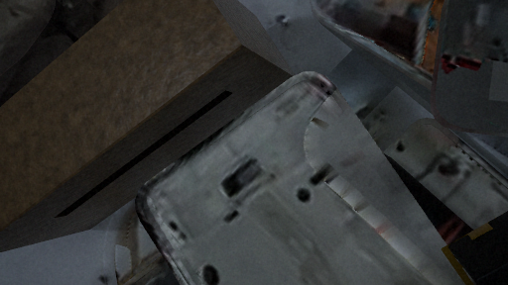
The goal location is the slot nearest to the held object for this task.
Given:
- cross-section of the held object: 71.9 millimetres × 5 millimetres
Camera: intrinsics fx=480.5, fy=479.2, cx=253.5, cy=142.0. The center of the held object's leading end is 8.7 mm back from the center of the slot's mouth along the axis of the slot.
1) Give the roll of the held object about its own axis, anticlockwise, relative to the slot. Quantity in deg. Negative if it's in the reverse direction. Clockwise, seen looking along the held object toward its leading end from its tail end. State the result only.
-0.4
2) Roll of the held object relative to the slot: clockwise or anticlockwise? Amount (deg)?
clockwise, 0.4 degrees
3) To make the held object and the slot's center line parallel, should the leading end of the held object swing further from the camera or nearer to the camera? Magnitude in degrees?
further, 4.8 degrees
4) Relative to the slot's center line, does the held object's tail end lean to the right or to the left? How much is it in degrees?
right, 2.3 degrees
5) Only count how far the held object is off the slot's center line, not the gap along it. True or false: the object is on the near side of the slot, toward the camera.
True
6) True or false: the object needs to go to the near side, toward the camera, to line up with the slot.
False
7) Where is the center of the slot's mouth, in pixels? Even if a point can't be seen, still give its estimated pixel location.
[139, 158]
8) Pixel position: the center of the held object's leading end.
[217, 132]
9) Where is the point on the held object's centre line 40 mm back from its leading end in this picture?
[292, 245]
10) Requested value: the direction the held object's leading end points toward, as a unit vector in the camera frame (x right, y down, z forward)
[-0.55, -0.83, 0.09]
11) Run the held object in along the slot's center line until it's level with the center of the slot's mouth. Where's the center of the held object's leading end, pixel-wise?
[202, 108]
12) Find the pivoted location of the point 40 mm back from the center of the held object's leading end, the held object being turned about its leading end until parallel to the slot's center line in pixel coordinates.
[289, 249]
